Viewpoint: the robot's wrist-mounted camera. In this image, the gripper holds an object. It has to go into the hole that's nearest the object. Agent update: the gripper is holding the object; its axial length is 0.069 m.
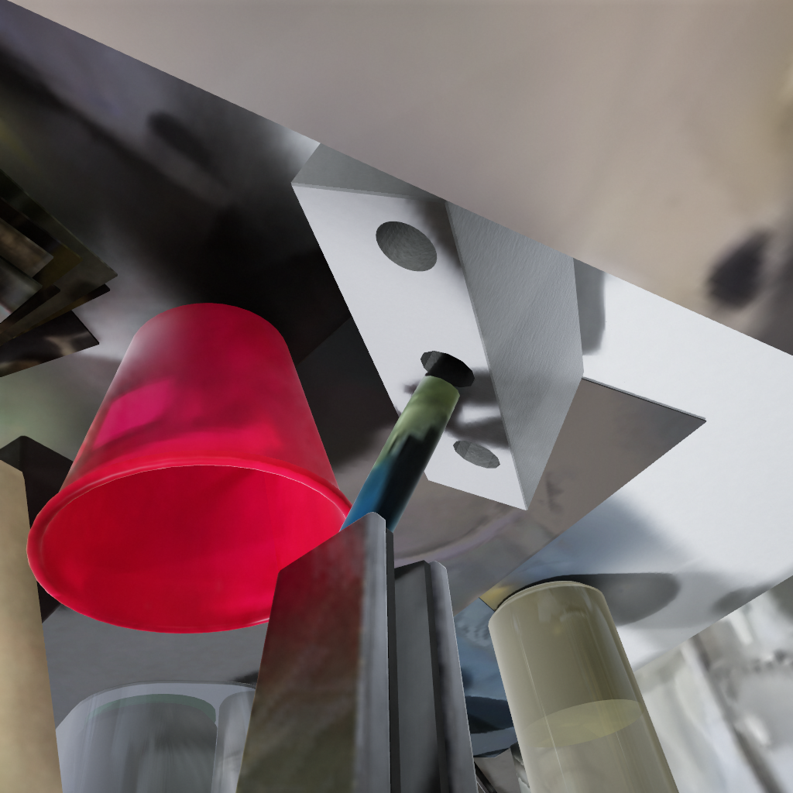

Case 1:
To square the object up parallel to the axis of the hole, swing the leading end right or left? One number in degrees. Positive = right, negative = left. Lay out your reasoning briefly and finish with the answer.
Leading end at (440, 387)
30 mm back along its center line: (381, 501)
If it were straight, that would be at (382, 499)
The difference has a component of 0.3 px left
At about 4.74 px/mm, that's 0.3 / 4.74 = 0.1 mm
Its tail end leans asin(0.1 / 30) = 0° that way
Answer: 0
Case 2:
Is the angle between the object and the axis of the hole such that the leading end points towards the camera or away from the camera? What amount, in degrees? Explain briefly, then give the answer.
If it were straight, the object would be seen about 62° from end-on
It's seen about 65° from end-on
Its tail end leans 65 - 62 = 3° away from the camera, so its leading end points towards the camera
Answer: 3 degrees towards
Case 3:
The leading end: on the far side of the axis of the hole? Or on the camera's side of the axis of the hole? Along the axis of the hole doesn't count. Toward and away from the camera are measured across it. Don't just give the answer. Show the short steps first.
Leading end at (440, 387), hole at (447, 369)
Gap along the axis ≈ 1.5 mm
Pushed straight in, it lands at (443, 382)
Its miss has a component of 13.6 px away from the camera
Scale that way ≈ 2.17 px/mm
Offset = 13.6 / 2.17 = 6.3 mm
Answer: Far side
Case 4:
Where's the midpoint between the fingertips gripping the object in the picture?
(362, 572)
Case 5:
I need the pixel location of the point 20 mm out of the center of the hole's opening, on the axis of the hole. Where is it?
(409, 443)
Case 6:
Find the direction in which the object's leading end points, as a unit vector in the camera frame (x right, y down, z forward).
[0.44, -0.81, 0.39]
